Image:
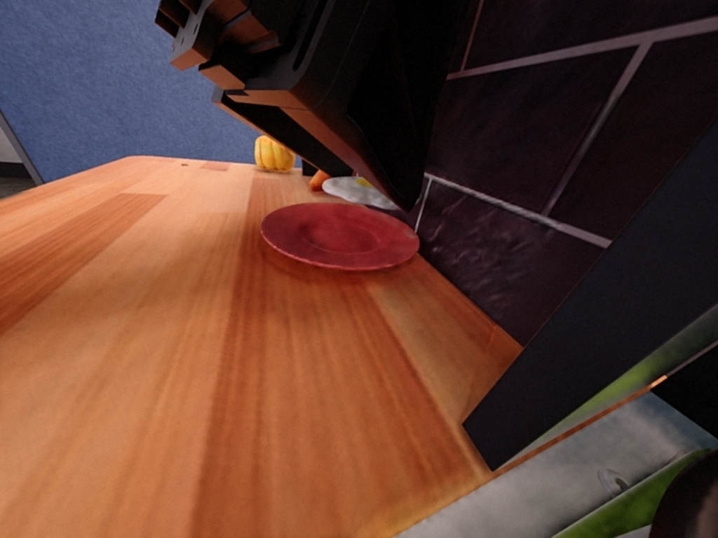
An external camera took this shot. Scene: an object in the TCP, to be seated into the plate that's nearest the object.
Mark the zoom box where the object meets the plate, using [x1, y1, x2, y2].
[190, 0, 540, 350]
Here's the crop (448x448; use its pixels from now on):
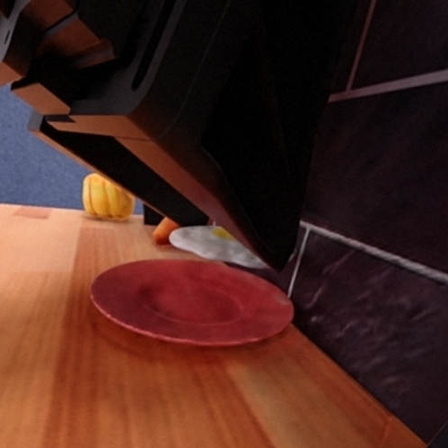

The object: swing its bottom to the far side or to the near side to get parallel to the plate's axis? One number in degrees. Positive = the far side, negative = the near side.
-0.3

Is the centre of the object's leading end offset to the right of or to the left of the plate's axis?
Right

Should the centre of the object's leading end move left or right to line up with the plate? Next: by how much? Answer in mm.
Left, 15.3 mm

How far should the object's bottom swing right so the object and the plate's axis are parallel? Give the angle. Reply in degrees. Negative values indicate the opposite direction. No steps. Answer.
-0.6

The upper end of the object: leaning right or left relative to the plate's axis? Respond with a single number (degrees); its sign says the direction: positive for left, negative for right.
+0.6

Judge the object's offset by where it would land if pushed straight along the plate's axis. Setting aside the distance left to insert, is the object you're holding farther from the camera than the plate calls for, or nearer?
Farther

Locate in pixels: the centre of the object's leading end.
[233, 250]

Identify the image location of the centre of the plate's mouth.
[196, 290]

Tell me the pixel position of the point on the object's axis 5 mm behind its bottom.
[235, 239]

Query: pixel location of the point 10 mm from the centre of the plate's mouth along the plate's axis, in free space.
[198, 270]

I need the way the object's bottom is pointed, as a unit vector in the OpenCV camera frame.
[-0.12, 0.83, 0.54]

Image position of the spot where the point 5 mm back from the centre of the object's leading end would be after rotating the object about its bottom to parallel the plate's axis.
[235, 239]

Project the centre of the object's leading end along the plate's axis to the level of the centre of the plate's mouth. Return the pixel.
[227, 287]

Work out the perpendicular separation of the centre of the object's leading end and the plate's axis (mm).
18.3 mm
